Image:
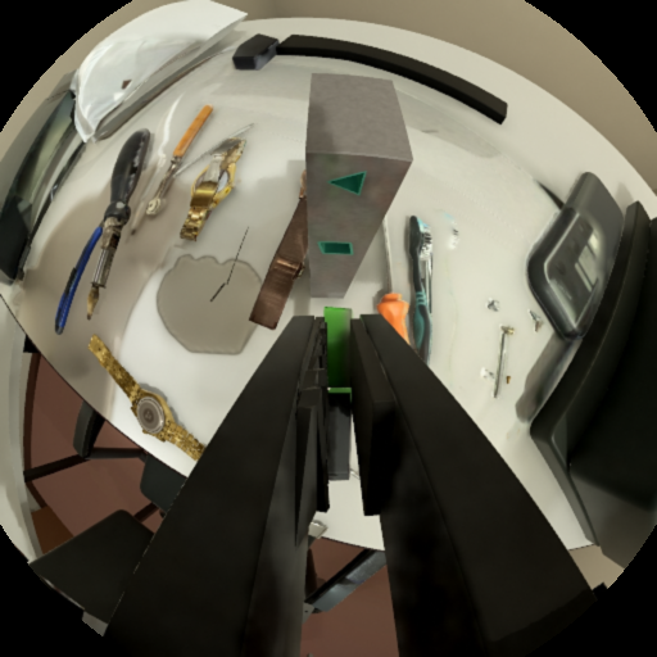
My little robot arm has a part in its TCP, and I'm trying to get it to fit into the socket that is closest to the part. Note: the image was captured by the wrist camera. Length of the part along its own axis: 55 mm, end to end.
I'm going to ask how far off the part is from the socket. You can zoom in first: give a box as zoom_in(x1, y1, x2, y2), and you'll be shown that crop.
zoom_in(200, 190, 480, 470)
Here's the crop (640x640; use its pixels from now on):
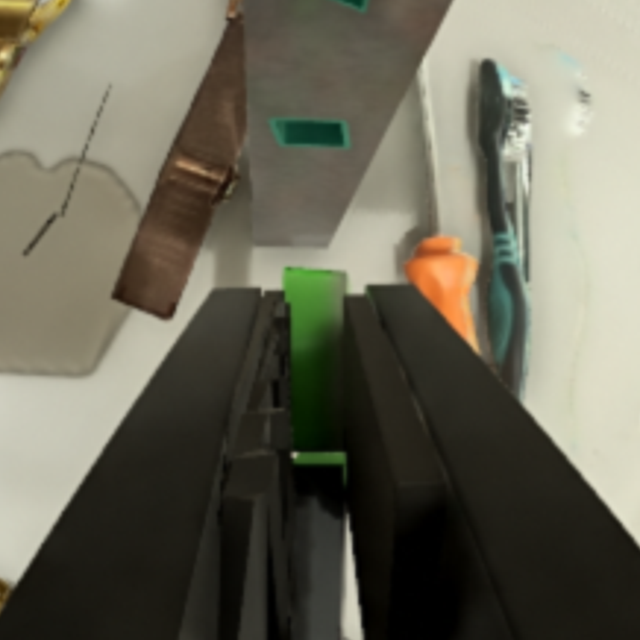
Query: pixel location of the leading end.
[318, 271]
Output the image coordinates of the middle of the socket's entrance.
[311, 133]
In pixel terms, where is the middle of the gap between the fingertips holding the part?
[315, 391]
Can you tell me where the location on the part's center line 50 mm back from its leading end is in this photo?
[315, 628]
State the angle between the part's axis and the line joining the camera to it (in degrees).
73°
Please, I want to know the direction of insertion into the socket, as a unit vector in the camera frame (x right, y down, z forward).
[0.00, -0.99, 0.10]
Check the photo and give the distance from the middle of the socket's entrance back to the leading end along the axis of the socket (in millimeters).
24.2 mm
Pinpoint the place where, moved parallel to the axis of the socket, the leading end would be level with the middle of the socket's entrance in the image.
[317, 116]
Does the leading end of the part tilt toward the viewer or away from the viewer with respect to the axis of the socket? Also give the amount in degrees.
away, 7°
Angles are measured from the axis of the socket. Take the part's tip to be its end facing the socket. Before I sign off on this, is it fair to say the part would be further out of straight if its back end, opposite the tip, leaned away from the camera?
No
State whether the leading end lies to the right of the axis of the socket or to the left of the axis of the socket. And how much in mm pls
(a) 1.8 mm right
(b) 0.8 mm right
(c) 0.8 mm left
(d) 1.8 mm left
b
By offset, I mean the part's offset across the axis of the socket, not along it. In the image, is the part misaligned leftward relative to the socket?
No
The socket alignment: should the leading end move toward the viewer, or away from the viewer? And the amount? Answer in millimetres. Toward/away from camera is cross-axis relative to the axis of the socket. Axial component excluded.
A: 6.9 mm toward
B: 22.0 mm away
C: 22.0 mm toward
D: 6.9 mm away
D
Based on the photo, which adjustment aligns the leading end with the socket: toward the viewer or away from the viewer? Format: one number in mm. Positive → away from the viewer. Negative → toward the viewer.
+6.9
